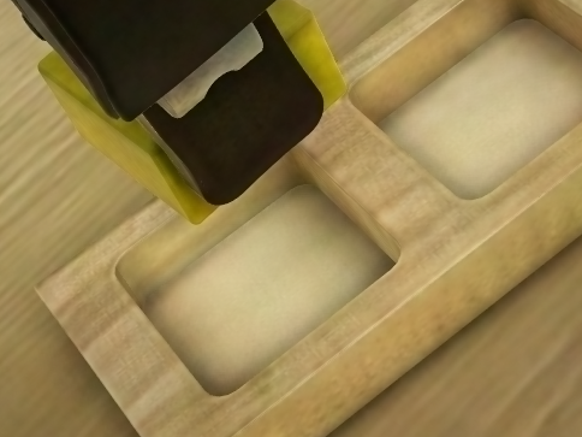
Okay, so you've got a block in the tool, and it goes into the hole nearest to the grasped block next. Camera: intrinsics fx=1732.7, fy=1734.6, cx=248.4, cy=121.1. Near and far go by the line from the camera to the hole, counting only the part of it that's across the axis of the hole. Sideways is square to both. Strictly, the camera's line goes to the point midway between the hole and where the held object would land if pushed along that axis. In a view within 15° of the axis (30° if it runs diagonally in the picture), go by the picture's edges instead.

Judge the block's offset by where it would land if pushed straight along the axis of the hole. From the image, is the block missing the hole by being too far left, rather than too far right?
No

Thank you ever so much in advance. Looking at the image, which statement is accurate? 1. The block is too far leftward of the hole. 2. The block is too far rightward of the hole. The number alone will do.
2

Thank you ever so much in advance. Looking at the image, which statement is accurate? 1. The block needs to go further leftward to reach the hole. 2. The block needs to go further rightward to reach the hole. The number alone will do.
1

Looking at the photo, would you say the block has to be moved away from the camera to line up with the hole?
Yes

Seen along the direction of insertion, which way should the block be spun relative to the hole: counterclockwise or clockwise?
It should be spun clockwise.
